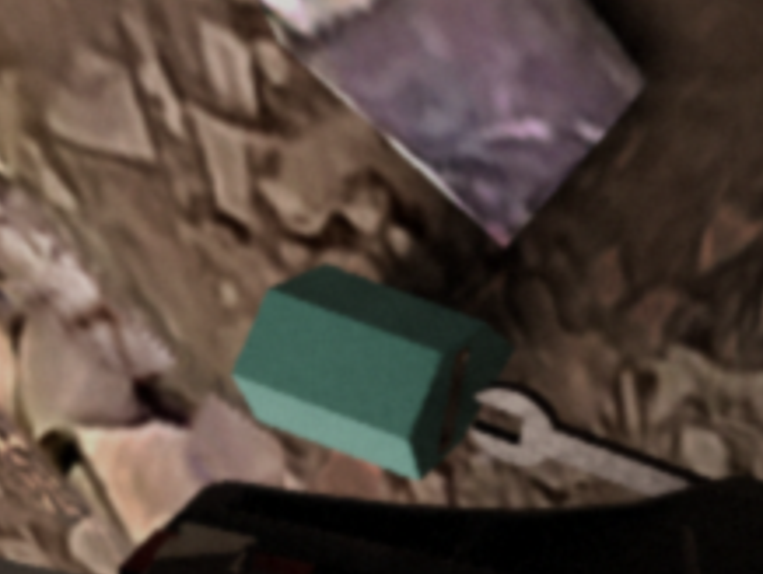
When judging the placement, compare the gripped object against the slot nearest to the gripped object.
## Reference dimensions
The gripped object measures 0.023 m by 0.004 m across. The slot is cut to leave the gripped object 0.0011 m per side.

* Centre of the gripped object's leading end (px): [475, 408]
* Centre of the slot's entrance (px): [453, 401]
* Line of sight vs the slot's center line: 71°
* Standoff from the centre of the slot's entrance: 6.4 mm
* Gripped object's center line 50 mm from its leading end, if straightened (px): [664, 479]
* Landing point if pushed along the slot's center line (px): [451, 399]

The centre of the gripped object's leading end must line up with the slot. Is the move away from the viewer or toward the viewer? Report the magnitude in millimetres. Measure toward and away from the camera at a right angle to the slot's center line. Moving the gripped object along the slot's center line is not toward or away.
Hard to tell from this view: somewhere between 1.0 mm toward and 10.0 mm away. A closer look or another angle would help.

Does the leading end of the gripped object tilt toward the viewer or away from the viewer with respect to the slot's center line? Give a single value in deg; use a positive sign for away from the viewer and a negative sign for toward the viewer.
0

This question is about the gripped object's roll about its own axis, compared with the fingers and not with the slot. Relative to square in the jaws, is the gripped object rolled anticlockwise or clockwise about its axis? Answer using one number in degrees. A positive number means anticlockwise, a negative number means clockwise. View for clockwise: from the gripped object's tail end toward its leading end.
10
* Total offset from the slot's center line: 1.6 mm
